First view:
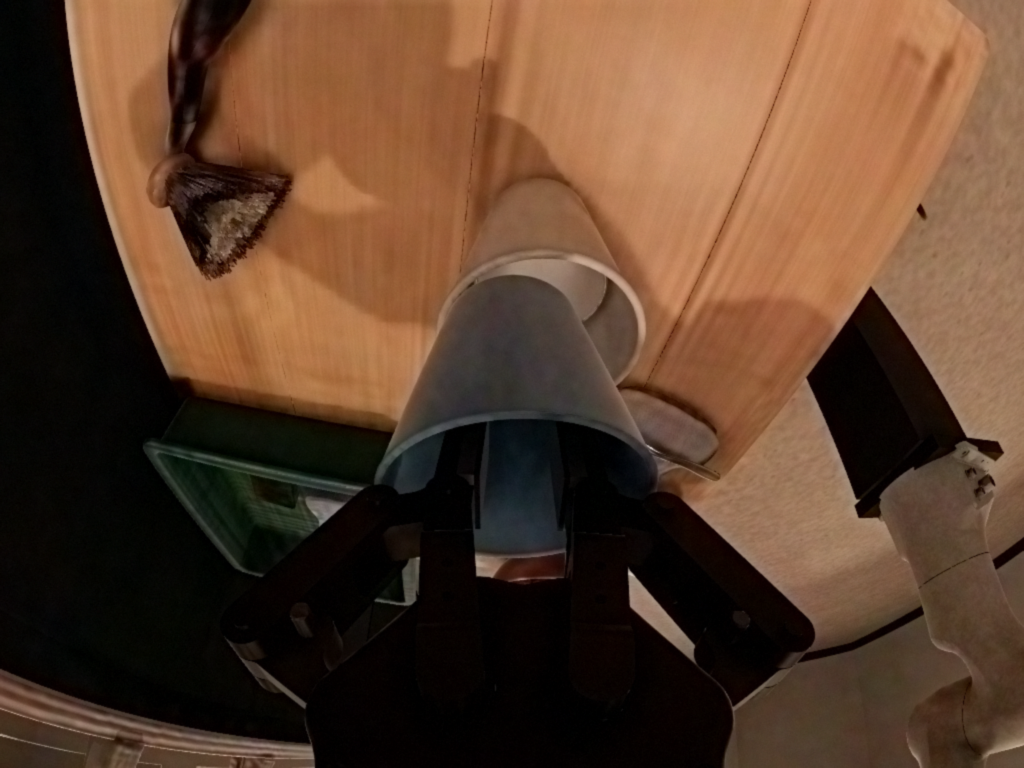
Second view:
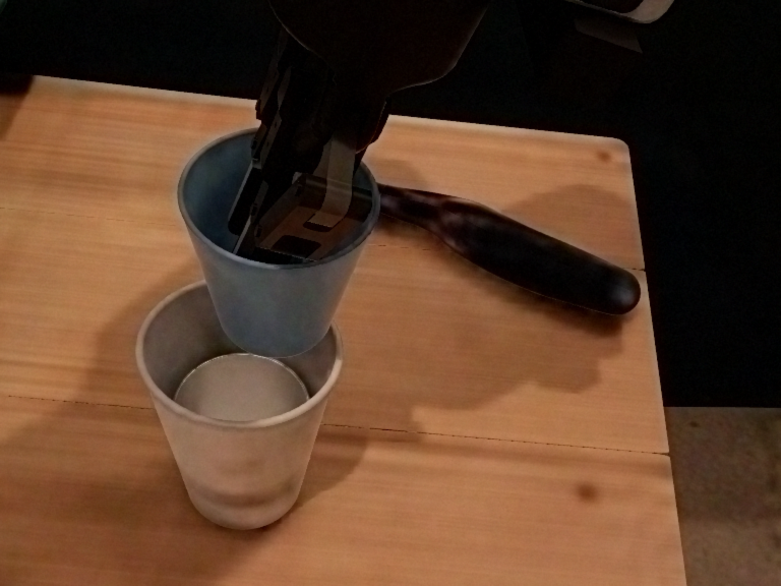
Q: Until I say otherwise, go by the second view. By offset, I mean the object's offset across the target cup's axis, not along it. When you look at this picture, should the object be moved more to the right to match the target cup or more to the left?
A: left
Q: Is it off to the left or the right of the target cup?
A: right
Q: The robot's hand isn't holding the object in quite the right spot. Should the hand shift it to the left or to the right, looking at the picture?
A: It should shift it to the left.
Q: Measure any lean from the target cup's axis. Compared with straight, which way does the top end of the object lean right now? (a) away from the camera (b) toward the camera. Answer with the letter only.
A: b
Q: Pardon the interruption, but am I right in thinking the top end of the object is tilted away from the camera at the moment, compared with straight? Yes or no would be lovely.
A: No
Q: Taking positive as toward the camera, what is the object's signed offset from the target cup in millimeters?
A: -13 mm
